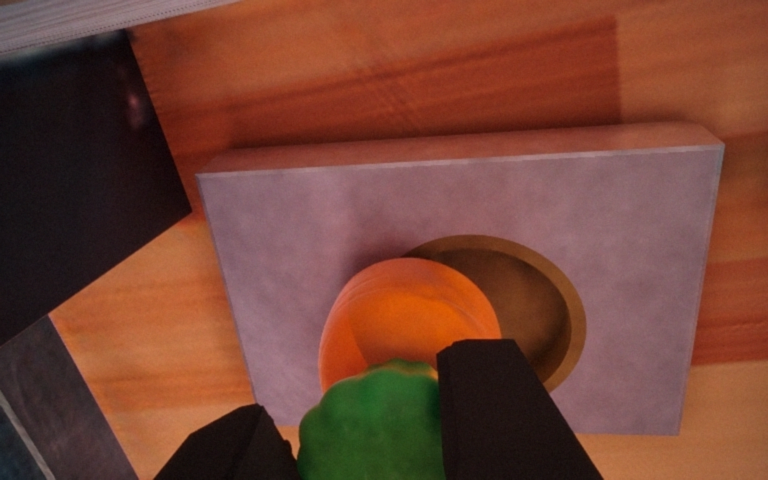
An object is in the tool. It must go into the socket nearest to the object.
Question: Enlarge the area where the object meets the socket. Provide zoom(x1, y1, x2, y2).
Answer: zoom(180, 20, 640, 480)
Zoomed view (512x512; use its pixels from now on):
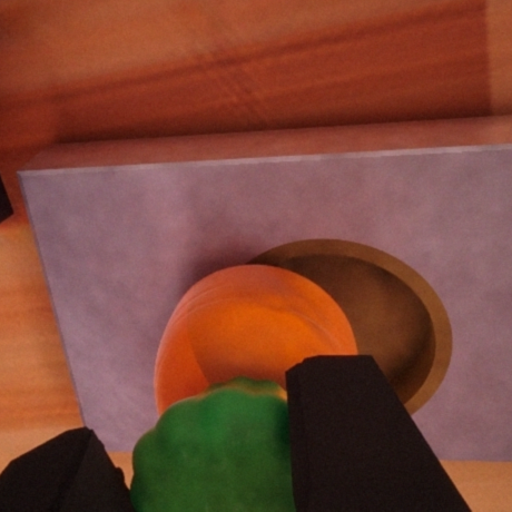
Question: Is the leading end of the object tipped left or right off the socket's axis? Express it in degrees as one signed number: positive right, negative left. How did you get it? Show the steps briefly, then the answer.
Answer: Leading end at (258, 353)
30 mm back along its center line: (243, 446)
If it were straight, that would be at (238, 469)
The difference has a component of 3.6 px right
At about 6.58 px/mm, that's 3.6 / 6.58 = 0.5 mm
Its back end leans asin(0.5 / 30) = 1° that way, so its leading end points left
Answer: -1
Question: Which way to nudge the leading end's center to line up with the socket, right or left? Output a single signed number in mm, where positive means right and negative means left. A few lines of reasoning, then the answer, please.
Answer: Leading end at (258, 353), socket at (325, 346)
Gap along the axis ≈ 5.7 mm
Pushed straight in, it lands at (261, 336)
Its miss has a component of 65.4 px left
Scale that way ≈ 4.98 px/mm
Offset = 65.4 / 4.98 = 13.1 mm
Answer: 13.1
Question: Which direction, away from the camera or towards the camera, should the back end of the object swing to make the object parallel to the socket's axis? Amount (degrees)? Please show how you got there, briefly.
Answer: Leading end at (258, 353)
30 mm back along its center line: (243, 446)
If it were straight, that would be at (238, 469)
The difference has a component of 22.4 px towards the camera
At about 4.87 px/mm, that's 22.4 / 4.87 = 4.6 mm
Its back end leans asin(4.6 / 30) = 9° that way, so its leading end points away from the camera
Answer: away, 9°
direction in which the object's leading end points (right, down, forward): [0.12, -0.31, 0.94]
